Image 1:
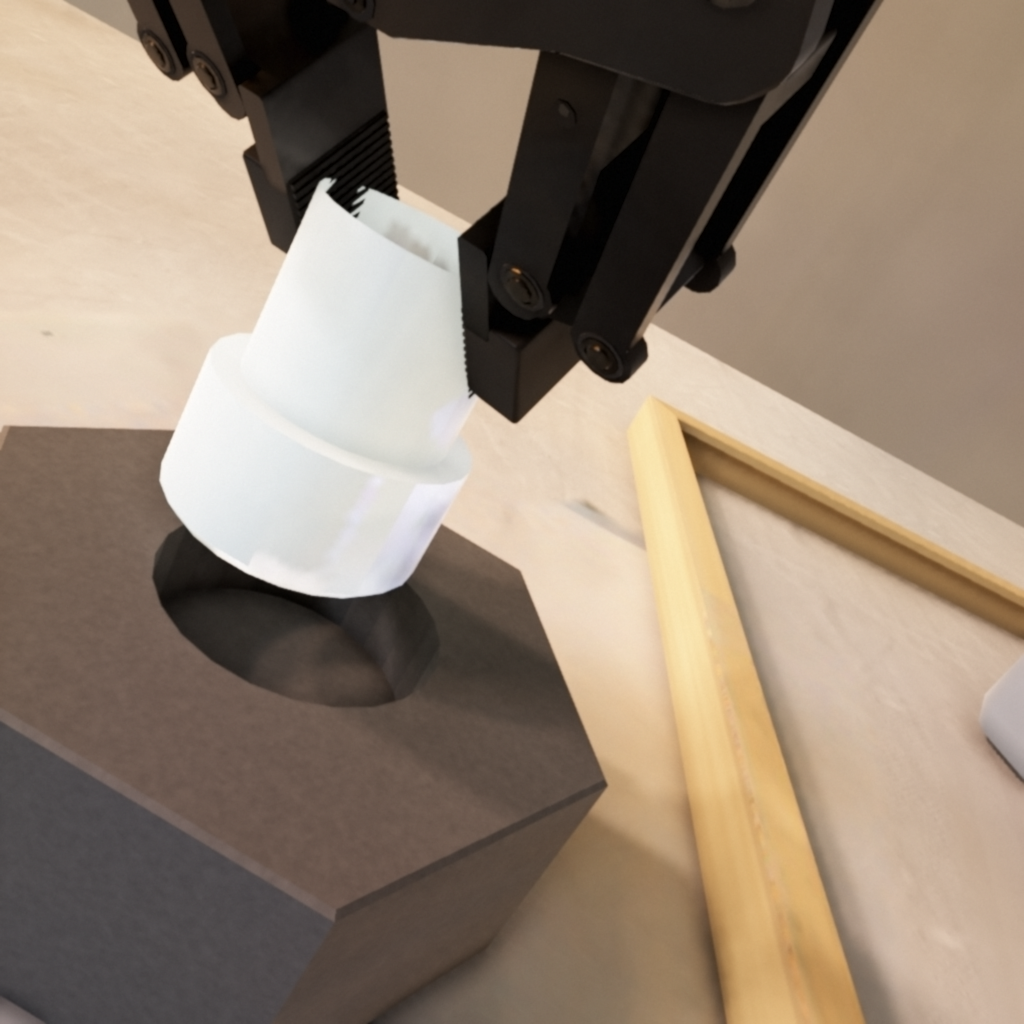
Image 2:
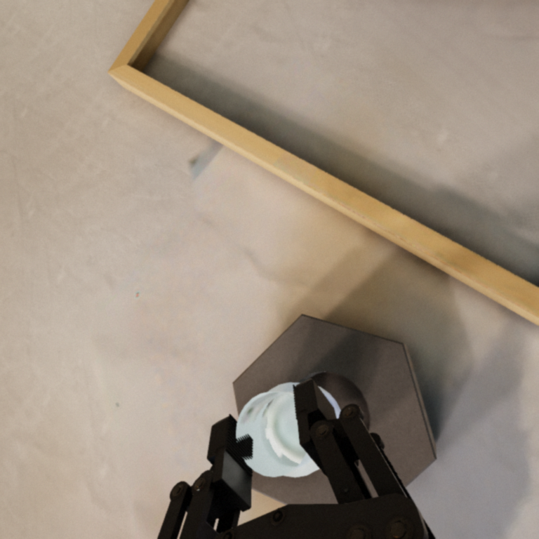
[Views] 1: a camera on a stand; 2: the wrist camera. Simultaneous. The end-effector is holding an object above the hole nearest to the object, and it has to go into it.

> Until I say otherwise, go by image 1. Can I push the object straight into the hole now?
No. Tilt the object's tail end 2 degrees closer to the camera, pivoting on its leading end. Shift the object 6.8 mm right and 4.5 mm closer to the camera. Then slide it straight in.
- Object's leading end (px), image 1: (289, 523)
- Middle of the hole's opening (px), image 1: (305, 601)
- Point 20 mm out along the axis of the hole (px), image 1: (359, 491)
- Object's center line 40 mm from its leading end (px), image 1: (408, 275)
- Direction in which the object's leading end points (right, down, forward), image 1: [-0.47, 0.80, 0.37]
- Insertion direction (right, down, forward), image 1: [-0.46, 0.79, 0.41]
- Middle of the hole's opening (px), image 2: (325, 417)
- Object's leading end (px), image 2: (305, 425)
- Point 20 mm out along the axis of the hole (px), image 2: (315, 422)
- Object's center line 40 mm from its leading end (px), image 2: (276, 433)
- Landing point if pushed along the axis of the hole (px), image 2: (309, 423)
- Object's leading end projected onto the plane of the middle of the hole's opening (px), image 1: (269, 566)
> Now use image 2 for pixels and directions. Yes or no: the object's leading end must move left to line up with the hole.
No
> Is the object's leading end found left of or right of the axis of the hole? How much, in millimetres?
Left, 7.6 mm
